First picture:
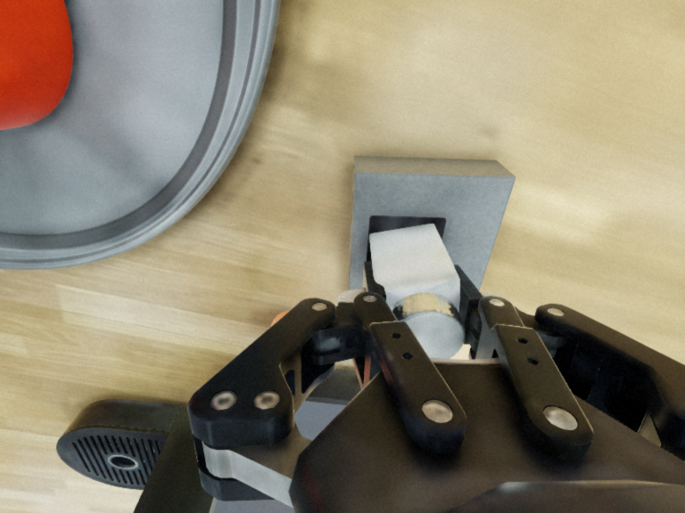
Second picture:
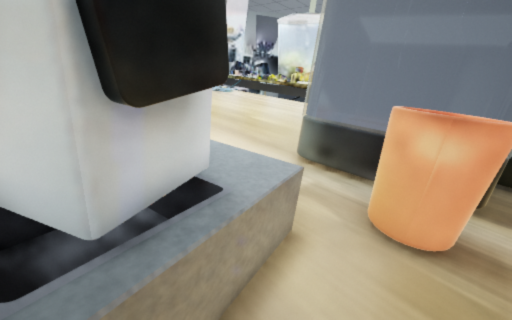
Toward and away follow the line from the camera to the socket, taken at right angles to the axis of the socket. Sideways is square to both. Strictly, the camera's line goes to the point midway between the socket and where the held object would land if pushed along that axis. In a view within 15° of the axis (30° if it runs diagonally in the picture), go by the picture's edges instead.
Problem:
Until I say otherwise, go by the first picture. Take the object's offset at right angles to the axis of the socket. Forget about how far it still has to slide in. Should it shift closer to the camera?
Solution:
Yes

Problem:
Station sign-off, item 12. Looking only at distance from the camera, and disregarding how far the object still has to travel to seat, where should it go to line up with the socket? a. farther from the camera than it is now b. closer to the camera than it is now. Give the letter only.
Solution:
b

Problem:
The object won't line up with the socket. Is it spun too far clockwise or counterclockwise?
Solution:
It's spun 13° too far counterclockwise.

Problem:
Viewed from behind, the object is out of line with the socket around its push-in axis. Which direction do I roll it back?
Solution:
Clockwise

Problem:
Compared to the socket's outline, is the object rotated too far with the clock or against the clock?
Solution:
against

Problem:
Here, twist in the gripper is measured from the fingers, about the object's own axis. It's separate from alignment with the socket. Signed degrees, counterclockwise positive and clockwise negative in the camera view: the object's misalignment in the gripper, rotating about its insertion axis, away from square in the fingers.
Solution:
12°
